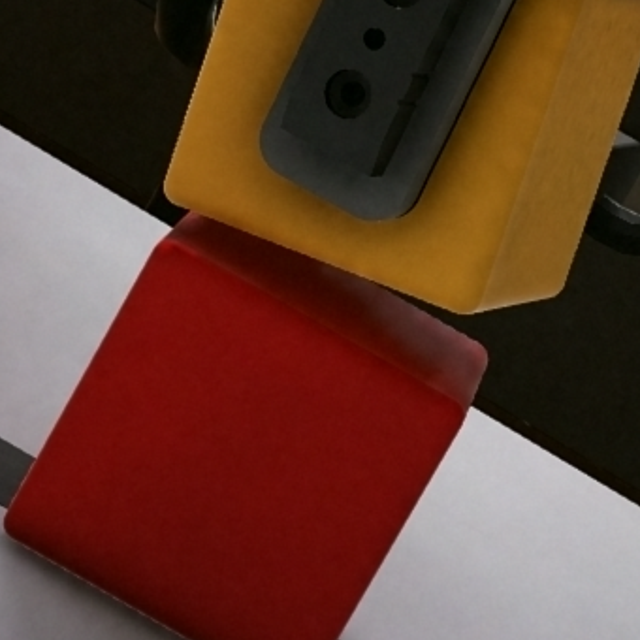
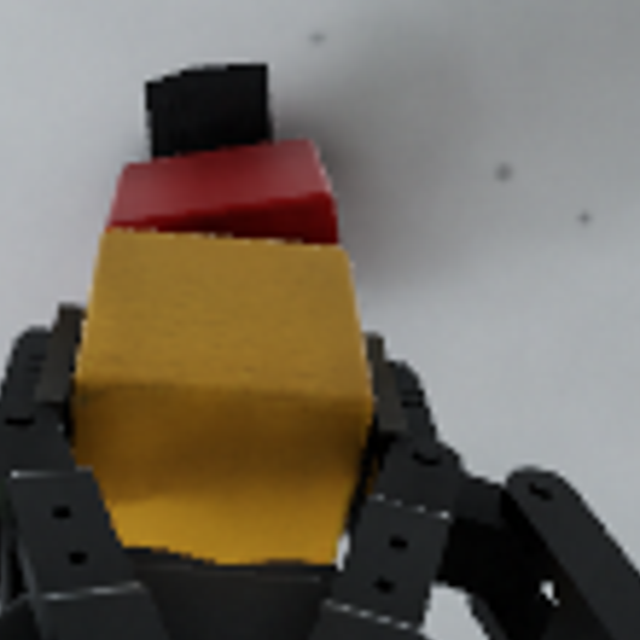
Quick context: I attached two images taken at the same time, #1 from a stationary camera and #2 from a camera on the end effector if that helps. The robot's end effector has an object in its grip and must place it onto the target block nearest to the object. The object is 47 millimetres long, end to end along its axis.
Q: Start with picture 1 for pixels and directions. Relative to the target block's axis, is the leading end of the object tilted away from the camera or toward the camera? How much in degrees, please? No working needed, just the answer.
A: Toward, 2 degrees

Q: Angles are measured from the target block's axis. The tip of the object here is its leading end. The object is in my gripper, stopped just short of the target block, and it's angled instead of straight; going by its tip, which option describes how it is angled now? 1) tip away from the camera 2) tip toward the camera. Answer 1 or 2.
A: 2

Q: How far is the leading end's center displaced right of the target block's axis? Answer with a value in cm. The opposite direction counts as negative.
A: 0.1

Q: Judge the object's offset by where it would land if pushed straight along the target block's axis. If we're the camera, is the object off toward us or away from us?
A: away from us

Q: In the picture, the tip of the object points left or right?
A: right

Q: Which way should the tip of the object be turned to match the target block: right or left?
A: Left

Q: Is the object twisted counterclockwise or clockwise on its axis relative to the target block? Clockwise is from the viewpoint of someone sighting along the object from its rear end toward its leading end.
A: Clockwise

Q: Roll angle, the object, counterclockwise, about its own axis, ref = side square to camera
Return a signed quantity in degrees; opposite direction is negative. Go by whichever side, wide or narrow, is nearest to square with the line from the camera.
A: -16

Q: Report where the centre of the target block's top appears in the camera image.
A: [334, 294]

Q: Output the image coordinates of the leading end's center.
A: [363, 251]

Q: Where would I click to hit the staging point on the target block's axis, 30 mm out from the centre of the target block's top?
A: [440, 108]

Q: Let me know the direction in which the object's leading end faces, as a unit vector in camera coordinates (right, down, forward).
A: [-0.32, 0.94, 0.14]

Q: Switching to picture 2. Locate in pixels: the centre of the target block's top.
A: [234, 320]

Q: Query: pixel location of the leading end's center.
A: [215, 334]

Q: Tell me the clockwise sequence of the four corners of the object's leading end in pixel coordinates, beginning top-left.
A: [101, 224], [348, 243], [314, 431], [96, 414]

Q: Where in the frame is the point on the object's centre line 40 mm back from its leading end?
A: [212, 471]

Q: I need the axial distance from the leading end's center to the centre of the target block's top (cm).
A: 0.7 cm

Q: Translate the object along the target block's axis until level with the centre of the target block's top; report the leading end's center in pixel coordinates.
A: [215, 320]

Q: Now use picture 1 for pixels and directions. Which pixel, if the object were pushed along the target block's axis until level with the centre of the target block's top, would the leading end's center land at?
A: [341, 291]

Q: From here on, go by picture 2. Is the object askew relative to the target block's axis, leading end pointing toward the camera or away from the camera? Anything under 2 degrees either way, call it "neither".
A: Toward
